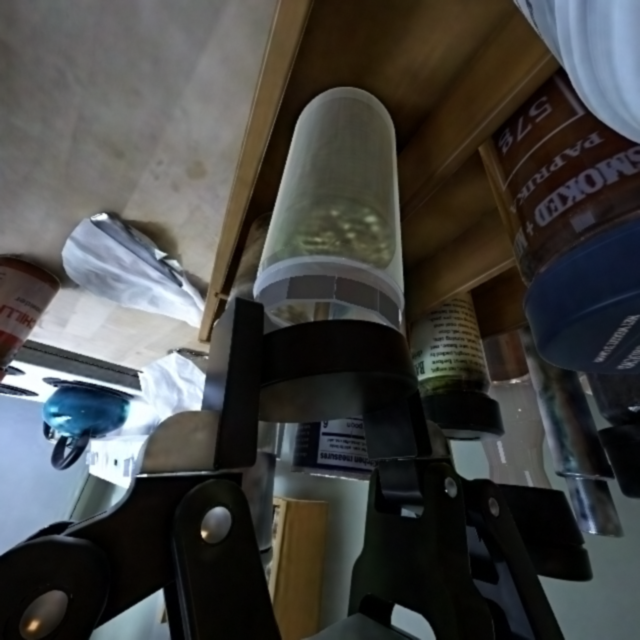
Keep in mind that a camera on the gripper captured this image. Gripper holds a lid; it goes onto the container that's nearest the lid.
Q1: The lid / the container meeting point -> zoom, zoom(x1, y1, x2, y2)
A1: zoom(170, 250, 480, 560)
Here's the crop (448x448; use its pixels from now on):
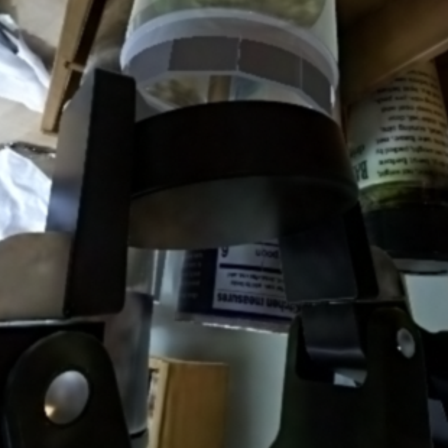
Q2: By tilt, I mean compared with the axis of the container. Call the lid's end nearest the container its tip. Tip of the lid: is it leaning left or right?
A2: Left.
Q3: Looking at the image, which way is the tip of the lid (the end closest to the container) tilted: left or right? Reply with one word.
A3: left
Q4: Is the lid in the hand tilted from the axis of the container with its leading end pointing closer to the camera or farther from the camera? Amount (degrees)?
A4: 3° farther
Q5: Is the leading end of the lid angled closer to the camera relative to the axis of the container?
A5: No
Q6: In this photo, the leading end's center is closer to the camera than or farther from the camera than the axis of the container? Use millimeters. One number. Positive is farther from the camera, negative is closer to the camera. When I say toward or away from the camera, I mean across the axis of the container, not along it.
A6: +3.6
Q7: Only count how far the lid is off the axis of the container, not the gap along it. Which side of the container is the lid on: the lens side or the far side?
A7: the far side
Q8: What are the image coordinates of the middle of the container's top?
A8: x=222, y=128
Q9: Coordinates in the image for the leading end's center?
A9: x=220, y=161
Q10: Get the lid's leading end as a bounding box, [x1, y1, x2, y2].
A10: [94, 97, 341, 200]
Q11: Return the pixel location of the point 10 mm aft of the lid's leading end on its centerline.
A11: x=225, y=209
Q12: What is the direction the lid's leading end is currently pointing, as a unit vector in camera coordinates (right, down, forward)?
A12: [-0.11, -0.85, 0.51]
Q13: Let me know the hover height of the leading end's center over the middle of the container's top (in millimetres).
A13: 6.0
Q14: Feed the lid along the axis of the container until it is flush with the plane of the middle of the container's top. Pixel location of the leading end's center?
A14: x=222, y=135
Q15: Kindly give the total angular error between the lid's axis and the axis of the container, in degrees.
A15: 12
